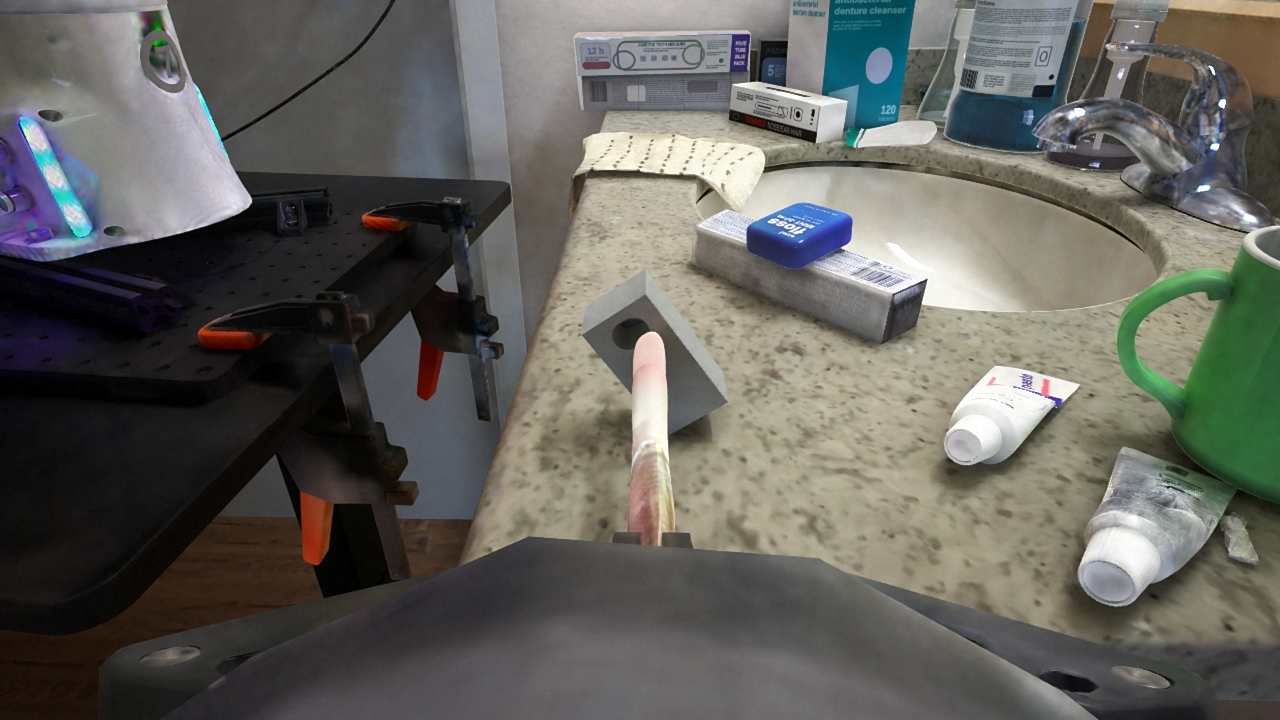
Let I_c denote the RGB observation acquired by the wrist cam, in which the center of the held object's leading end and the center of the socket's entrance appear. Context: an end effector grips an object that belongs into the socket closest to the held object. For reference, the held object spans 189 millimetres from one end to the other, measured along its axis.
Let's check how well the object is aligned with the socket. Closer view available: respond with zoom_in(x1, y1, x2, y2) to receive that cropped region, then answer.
zoom_in(560, 270, 700, 410)
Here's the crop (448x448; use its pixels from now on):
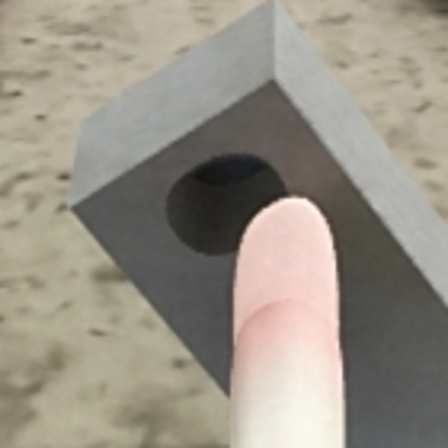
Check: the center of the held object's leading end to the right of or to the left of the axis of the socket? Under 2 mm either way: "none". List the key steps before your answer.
Leading end at (285, 217), socket at (226, 204)
Gap along the axis ≈ 1.2 mm
Pushed straight in, it lands at (285, 212)
Its miss has a component of 58.6 px right
Scale that way ≈ 8.29 px/mm
Offset = 58.6 / 8.29 = 7.1 mm
=> Right
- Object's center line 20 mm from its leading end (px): (285, 304)
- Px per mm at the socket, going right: 8.3
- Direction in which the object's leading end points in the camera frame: [0.01, -0.51, 0.86]
